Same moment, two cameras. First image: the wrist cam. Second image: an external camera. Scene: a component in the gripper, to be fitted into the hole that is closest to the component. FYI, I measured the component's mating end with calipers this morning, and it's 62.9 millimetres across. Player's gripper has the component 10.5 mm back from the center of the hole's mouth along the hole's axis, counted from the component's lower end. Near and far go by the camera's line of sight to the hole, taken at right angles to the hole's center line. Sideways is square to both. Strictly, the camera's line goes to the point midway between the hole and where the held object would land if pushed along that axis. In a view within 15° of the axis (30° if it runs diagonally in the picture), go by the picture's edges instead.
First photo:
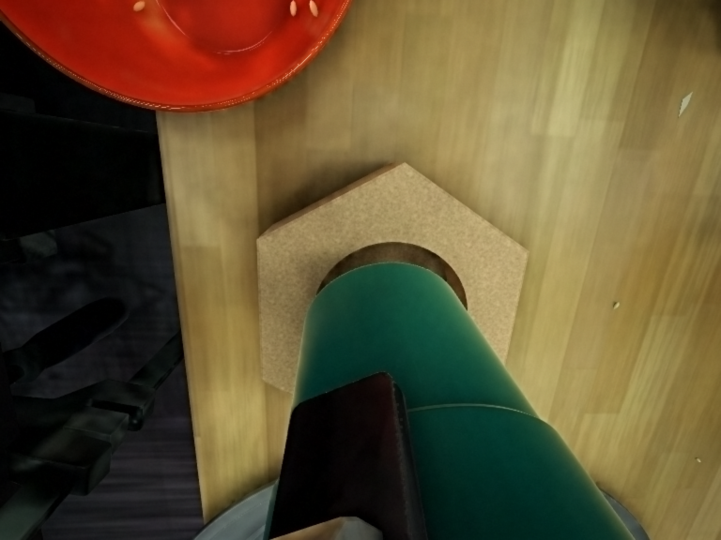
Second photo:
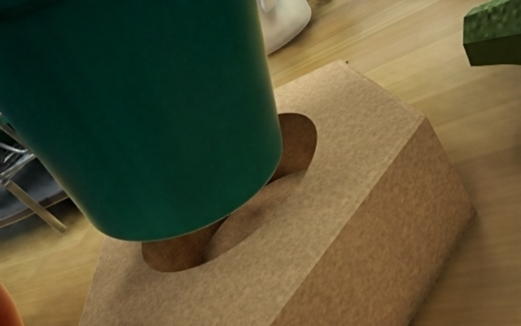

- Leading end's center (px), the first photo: [381, 321]
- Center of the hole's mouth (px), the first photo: [390, 318]
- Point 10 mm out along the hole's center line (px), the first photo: [394, 329]
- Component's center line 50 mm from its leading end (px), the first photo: [412, 454]
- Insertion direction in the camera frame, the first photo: [-0.06, -0.30, 0.95]
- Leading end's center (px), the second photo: [188, 174]
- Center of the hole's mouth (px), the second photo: [224, 183]
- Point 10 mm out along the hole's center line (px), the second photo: [204, 160]
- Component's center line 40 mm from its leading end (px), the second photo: [129, 45]
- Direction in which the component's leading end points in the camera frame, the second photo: [0.27, 0.80, 0.53]
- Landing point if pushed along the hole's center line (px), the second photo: [210, 198]
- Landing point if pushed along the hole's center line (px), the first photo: [378, 310]

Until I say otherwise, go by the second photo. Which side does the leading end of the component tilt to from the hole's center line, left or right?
Left

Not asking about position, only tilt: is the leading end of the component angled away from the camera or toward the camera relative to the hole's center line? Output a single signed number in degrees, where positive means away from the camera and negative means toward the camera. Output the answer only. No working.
10.3
